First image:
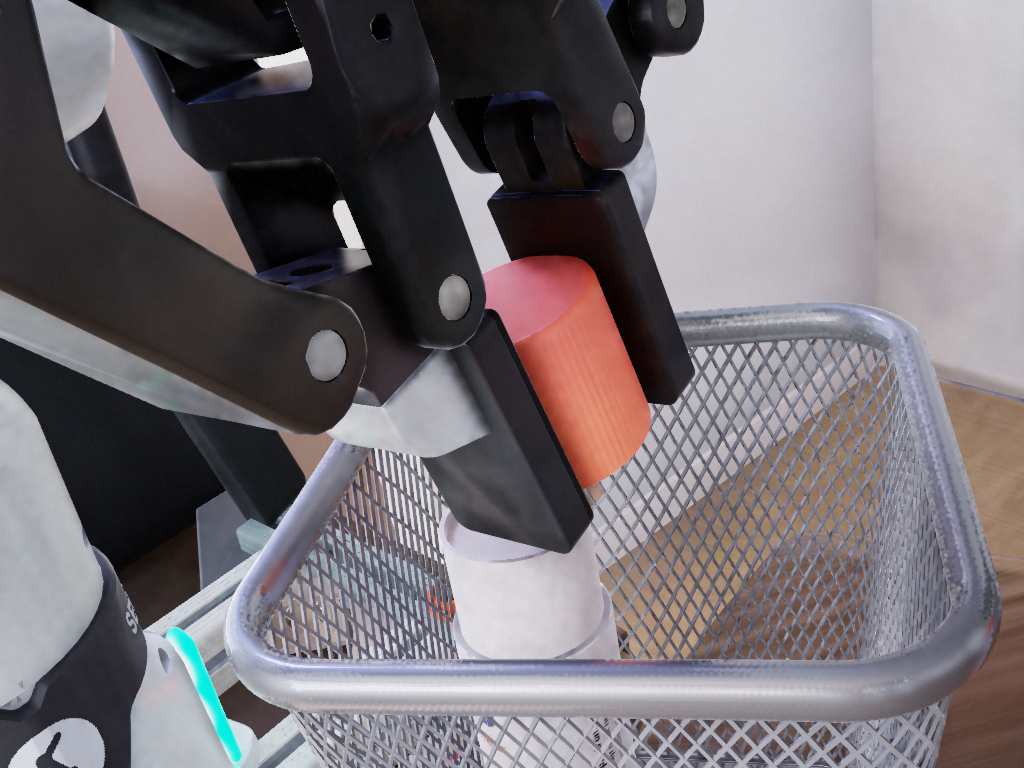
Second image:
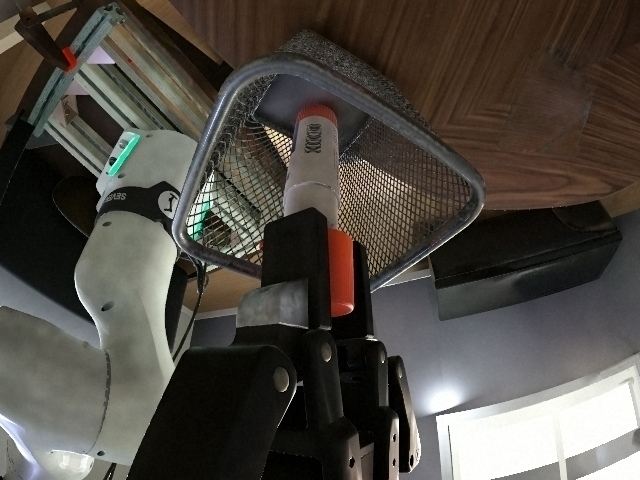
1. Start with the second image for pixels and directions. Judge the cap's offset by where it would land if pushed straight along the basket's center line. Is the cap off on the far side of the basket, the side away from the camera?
Yes
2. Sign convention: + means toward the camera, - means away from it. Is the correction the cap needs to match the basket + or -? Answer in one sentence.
The correction is +.
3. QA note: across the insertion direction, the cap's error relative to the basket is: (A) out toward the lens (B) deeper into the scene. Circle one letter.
B
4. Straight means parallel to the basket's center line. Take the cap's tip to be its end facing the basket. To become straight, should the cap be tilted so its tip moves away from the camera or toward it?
It should be tilted so its tip moves away from the camera.
